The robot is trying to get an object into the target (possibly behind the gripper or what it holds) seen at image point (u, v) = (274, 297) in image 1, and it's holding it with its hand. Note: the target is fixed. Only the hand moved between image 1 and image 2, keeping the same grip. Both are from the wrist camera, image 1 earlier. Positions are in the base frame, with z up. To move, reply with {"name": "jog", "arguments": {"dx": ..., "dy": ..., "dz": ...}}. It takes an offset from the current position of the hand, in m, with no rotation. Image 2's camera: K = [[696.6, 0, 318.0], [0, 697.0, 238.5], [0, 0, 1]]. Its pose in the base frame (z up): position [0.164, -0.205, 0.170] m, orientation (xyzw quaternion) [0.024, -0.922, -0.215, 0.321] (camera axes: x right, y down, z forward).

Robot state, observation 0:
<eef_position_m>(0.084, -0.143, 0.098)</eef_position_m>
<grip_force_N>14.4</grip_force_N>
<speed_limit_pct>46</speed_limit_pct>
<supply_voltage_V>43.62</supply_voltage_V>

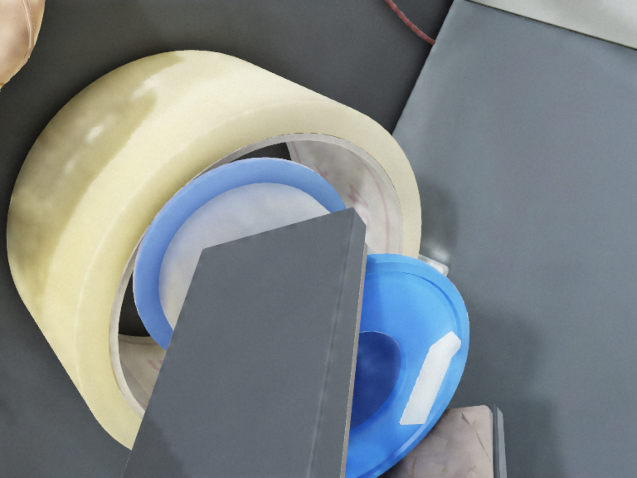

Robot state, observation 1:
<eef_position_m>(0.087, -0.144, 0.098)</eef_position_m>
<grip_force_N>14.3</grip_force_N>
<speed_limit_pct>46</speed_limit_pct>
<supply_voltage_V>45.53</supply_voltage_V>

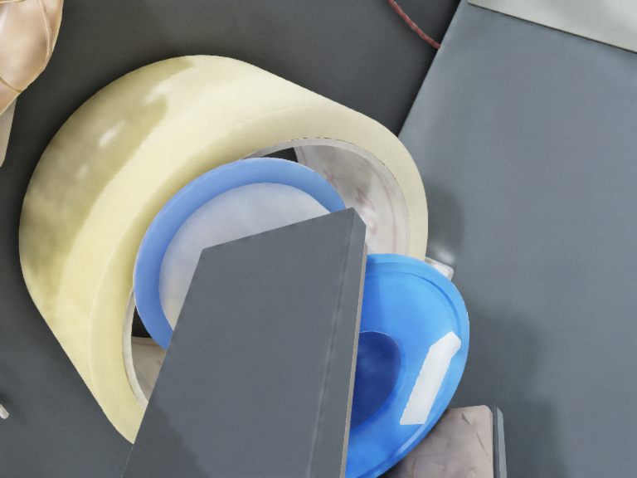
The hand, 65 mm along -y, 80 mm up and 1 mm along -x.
{"name": "jog", "arguments": {"dx": -0.001, "dy": -0.065, "dz": 0.080}}
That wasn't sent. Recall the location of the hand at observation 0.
(0.084, -0.143, 0.098)
